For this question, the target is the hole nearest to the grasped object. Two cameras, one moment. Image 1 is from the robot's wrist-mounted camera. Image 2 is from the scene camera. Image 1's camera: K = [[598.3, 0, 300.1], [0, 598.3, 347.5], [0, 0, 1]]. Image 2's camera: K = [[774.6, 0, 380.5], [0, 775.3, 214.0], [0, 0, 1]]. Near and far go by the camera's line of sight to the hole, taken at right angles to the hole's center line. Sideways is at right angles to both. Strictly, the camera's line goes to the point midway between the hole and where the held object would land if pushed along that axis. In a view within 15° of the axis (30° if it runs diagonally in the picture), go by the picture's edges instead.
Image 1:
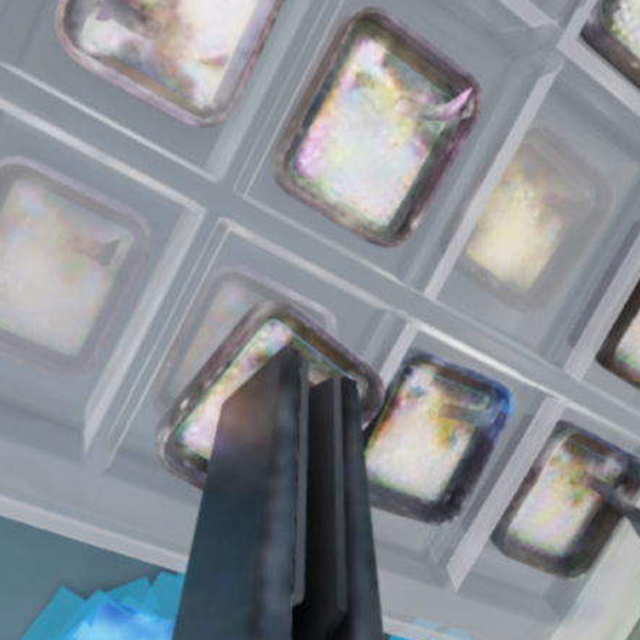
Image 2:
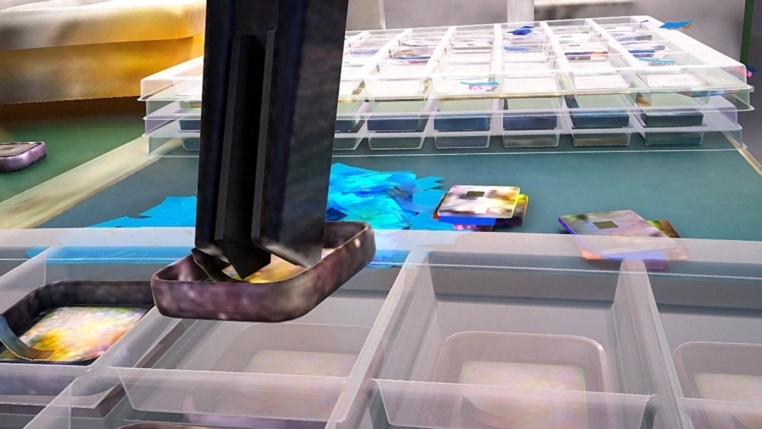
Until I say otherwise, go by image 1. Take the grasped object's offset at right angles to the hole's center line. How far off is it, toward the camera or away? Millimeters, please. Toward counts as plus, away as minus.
-3.0 mm
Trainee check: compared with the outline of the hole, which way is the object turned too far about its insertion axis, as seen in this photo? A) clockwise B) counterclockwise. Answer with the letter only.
A
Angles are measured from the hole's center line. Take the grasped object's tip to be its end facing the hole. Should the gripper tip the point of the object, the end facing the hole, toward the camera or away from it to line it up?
Away from it
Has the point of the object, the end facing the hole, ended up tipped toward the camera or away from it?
Toward the camera
